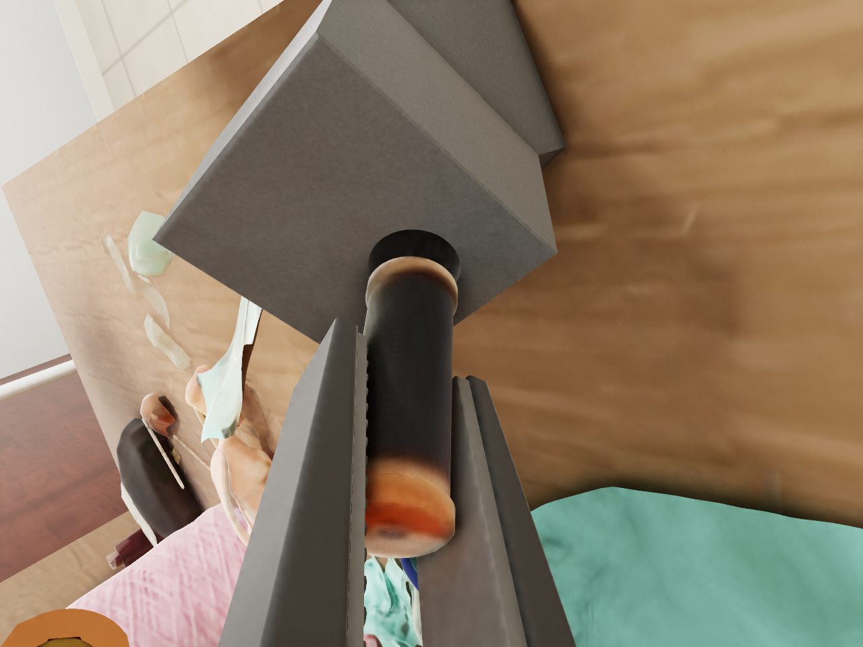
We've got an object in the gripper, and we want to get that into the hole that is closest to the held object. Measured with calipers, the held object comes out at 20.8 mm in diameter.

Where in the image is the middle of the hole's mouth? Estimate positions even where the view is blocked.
[414, 267]
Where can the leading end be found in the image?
[412, 290]
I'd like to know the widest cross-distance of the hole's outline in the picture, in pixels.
92
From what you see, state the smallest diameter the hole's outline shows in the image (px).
72
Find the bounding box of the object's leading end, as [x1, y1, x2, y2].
[367, 254, 457, 322]
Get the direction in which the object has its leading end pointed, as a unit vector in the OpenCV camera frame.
[0.04, -0.70, 0.71]
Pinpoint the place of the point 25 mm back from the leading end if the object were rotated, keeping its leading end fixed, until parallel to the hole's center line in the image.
[405, 371]
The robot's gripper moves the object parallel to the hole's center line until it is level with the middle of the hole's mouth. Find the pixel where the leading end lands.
[414, 272]
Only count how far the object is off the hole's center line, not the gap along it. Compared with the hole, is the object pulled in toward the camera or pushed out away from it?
Pushed out
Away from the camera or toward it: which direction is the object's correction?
Toward the camera.
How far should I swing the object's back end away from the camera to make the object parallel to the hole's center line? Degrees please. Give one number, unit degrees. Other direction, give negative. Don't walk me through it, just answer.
-0.8
